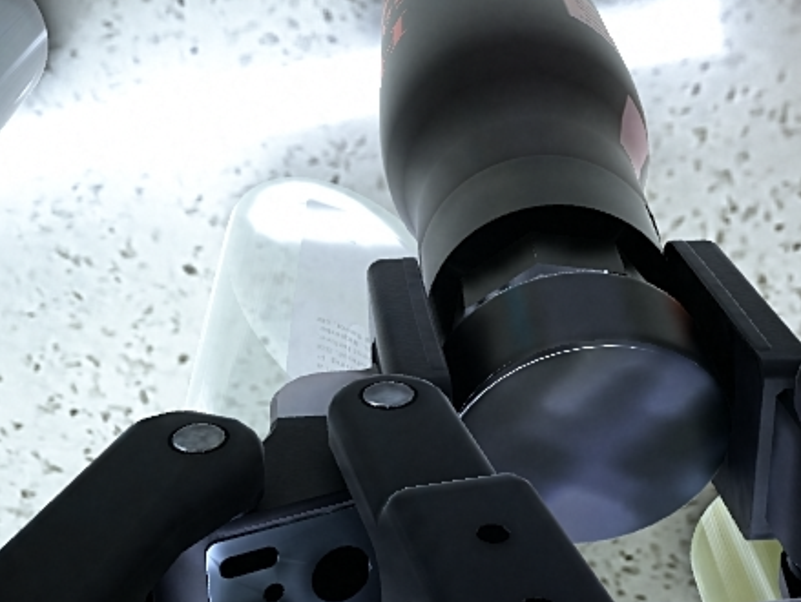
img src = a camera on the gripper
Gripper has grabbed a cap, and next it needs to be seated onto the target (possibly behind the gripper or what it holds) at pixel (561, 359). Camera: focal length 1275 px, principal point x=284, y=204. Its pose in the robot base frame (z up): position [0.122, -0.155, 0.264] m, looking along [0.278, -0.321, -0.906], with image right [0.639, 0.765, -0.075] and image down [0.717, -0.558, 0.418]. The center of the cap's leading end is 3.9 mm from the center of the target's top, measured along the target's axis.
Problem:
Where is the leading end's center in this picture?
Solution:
x=565, y=375
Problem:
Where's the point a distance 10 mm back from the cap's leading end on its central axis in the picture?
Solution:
x=583, y=434
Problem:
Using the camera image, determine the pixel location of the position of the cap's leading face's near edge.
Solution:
x=543, y=271
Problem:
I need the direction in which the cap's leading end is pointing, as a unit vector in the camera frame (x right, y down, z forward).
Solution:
[-0.02, -0.57, 0.82]
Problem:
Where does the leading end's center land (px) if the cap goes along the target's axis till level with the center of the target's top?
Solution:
x=561, y=357
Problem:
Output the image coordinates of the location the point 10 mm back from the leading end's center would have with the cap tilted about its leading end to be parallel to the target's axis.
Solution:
x=576, y=423
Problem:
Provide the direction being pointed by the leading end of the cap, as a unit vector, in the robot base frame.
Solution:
[-0.19, 0.04, -0.98]
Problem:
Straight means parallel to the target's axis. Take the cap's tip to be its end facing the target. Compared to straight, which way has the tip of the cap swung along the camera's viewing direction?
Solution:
Toward the camera
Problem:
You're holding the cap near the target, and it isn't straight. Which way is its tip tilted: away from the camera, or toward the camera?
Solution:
toward
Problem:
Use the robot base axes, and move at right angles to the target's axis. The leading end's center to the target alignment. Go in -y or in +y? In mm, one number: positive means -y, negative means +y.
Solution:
0.2
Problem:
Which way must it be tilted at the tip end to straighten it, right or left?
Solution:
right
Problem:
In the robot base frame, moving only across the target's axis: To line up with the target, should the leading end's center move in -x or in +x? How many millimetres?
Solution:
+x, 0.1 mm
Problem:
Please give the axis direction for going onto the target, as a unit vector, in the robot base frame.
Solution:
[0.00, 0.00, -1.00]
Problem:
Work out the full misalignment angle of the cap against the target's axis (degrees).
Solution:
11 degrees
